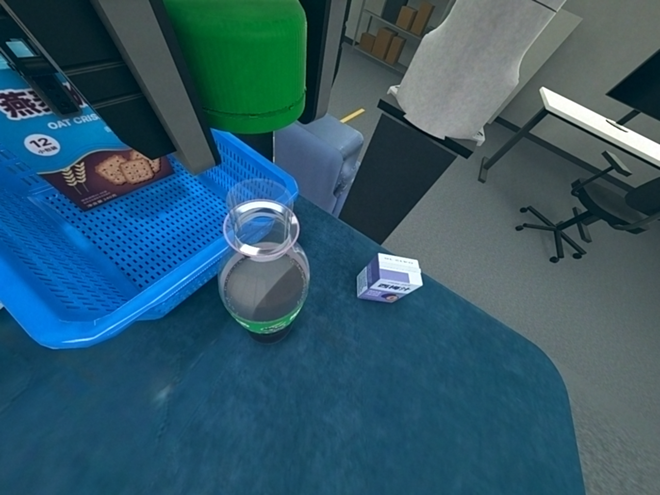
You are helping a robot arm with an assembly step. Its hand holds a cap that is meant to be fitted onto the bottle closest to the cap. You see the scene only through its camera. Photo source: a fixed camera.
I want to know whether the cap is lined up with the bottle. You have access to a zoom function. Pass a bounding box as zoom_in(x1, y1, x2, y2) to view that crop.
zoom_in(100, 10, 400, 310)
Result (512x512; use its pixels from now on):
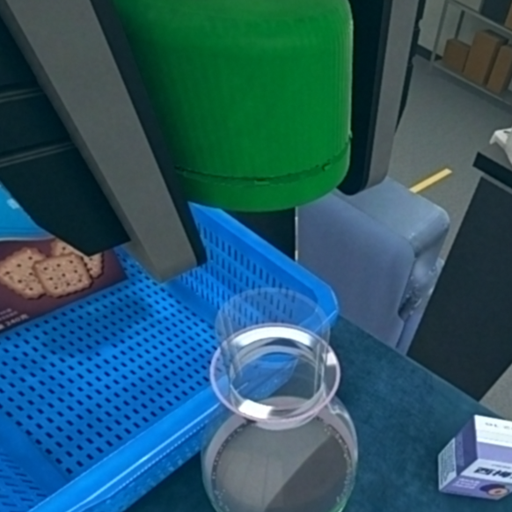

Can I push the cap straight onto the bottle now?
Not yet. Swing the cap's back end 4.9° right and 3.2° away from the camera, pivoting on its bottom. Move the cap 2.2 mm right and 3.4 mm towards the camera. Then push it straight on.
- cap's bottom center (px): (245, 146)
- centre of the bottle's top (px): (275, 325)
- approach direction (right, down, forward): [-0.24, 0.51, 0.83]
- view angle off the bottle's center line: 43.5°
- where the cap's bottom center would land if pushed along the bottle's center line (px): (263, 314)
